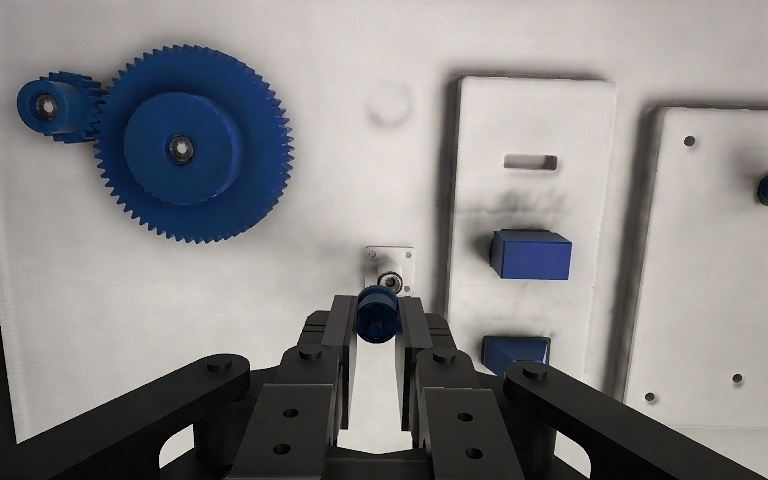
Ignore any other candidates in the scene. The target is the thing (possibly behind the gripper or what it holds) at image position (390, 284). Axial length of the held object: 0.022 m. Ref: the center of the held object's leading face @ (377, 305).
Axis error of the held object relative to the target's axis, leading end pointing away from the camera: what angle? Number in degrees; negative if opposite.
-1
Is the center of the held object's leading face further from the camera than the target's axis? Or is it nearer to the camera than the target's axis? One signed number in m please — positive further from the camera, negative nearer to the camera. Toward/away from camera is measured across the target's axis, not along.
0.0067
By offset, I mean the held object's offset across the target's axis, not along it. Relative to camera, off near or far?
Far
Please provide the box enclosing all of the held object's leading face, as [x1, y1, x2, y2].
[355, 284, 399, 326]
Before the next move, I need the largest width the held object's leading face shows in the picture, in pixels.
45 px
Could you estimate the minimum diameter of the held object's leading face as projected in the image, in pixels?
42 px
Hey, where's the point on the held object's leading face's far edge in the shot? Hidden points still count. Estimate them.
(377, 326)
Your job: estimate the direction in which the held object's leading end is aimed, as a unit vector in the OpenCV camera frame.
[0.00, -0.23, 0.97]
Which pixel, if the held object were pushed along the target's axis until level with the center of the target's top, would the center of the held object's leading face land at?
(377, 303)
